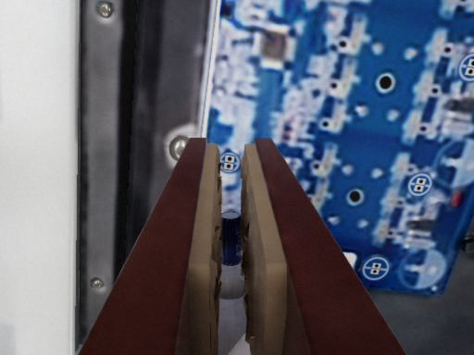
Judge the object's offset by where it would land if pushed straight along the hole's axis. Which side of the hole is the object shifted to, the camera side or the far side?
The camera side, 4.3 mm.
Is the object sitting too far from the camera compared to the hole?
No
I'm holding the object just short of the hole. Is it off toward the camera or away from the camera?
It's off toward the camera.
